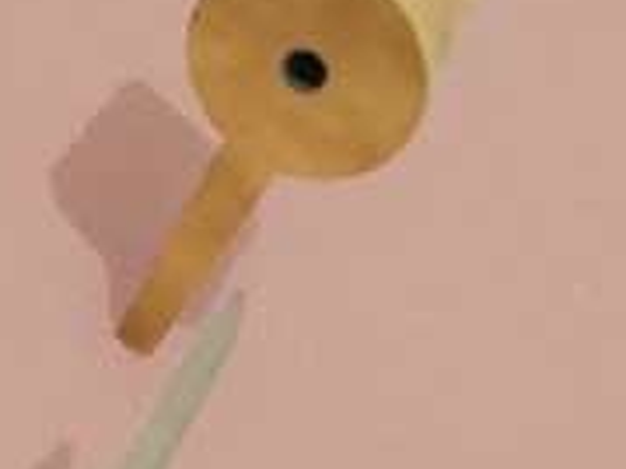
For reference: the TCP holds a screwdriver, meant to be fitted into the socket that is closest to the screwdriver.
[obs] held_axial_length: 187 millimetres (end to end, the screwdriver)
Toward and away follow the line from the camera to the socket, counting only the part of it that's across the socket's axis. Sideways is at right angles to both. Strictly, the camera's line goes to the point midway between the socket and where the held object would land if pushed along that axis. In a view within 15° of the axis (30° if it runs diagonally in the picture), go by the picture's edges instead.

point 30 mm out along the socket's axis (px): (224, 196)
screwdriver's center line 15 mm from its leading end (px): (195, 374)
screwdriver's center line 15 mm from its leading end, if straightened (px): (193, 375)
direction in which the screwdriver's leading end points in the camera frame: [0.29, -0.55, 0.78]
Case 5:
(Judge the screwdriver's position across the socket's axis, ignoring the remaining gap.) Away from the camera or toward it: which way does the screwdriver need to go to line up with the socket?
toward
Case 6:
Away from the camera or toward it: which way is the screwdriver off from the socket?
away
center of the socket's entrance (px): (304, 70)
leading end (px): (240, 295)
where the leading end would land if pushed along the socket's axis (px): (321, 153)
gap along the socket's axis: 32 mm
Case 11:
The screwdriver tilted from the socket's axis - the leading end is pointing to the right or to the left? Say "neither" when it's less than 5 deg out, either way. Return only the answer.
neither
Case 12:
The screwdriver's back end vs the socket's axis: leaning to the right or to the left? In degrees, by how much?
0 deg
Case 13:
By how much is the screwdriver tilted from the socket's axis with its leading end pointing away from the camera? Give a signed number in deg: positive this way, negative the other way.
1
